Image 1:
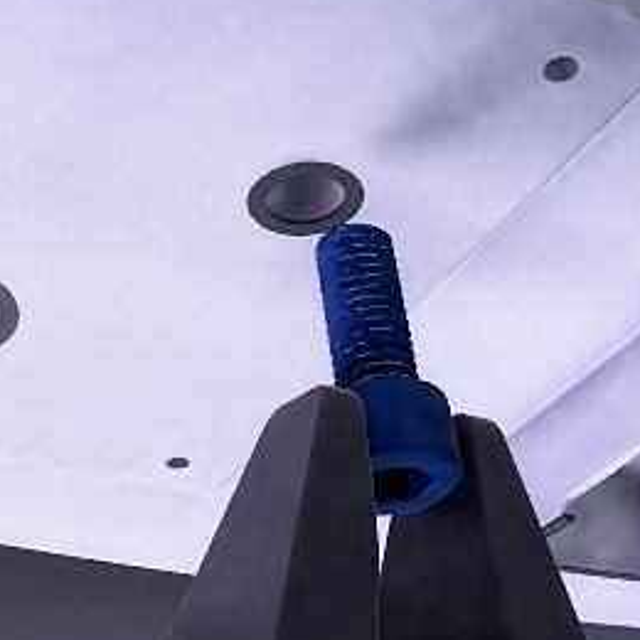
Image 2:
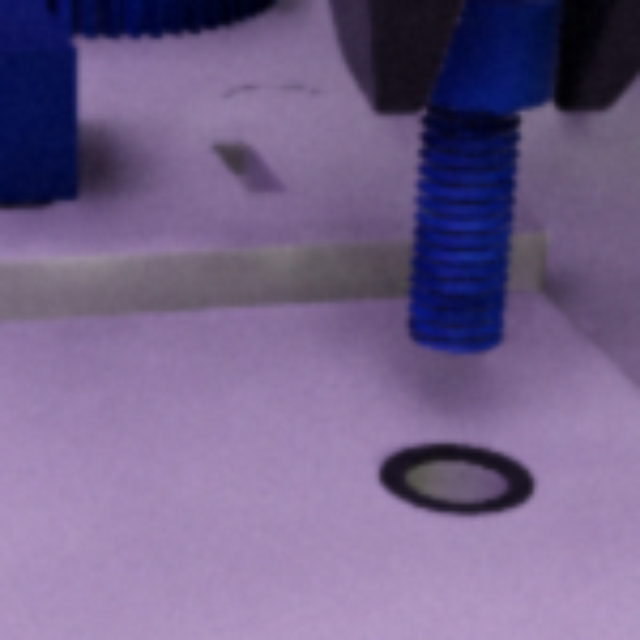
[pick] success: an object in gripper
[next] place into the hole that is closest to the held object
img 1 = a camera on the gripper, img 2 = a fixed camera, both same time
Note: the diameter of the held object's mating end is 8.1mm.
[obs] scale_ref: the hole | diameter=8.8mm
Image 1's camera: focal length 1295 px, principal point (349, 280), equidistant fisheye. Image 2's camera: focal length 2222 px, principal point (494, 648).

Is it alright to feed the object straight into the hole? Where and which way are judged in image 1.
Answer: Not yet. Shift the object 4.5 mm left and 4.3 mm away from the camera. Then push it straight in.
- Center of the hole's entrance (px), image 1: (305, 200)
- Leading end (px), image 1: (353, 245)
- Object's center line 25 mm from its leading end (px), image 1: (389, 454)
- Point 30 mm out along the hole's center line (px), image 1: (332, 438)
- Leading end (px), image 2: (454, 335)
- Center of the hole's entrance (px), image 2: (457, 478)
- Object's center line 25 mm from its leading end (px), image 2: (478, 32)
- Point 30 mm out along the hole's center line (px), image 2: (488, 125)
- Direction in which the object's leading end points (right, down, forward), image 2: [-0.08, 0.88, 0.47]
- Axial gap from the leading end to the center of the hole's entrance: 10.1 mm
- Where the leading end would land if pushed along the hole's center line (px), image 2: (445, 445)
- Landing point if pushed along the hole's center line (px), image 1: (343, 170)
